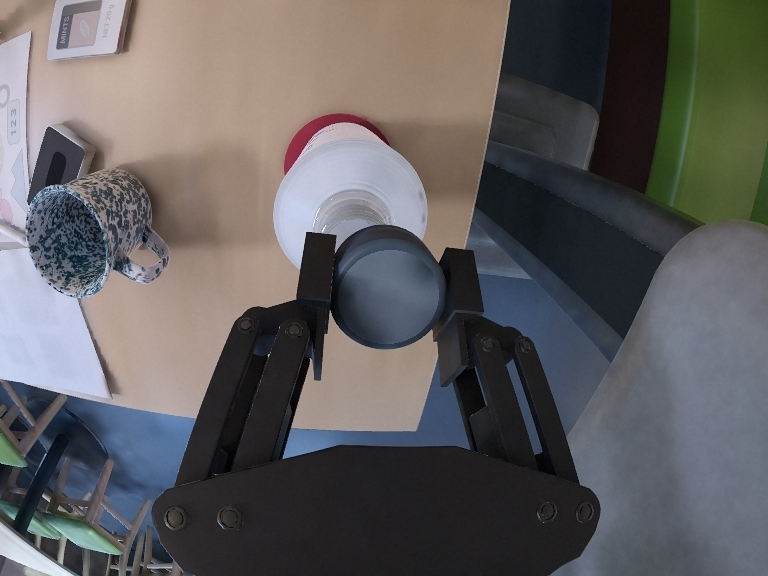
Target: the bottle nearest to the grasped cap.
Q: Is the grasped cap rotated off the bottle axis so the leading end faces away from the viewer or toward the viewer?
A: Away
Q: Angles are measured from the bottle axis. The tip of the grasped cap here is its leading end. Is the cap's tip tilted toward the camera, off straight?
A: No.
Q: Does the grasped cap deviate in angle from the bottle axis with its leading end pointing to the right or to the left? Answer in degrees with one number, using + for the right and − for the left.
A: 0
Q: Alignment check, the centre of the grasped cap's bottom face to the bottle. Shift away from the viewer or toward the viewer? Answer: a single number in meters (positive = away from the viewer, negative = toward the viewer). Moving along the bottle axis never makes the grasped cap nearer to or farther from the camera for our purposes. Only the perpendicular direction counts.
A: -0.002
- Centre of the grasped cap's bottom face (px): (382, 276)
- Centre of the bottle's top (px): (356, 251)
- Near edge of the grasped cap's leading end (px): (372, 225)
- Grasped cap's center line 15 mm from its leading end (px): (387, 295)
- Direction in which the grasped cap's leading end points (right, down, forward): [-0.10, -0.36, 0.93]
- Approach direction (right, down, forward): [-0.12, -0.47, 0.87]
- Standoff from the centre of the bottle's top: 0.017 m
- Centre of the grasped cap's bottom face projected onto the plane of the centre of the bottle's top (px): (376, 253)
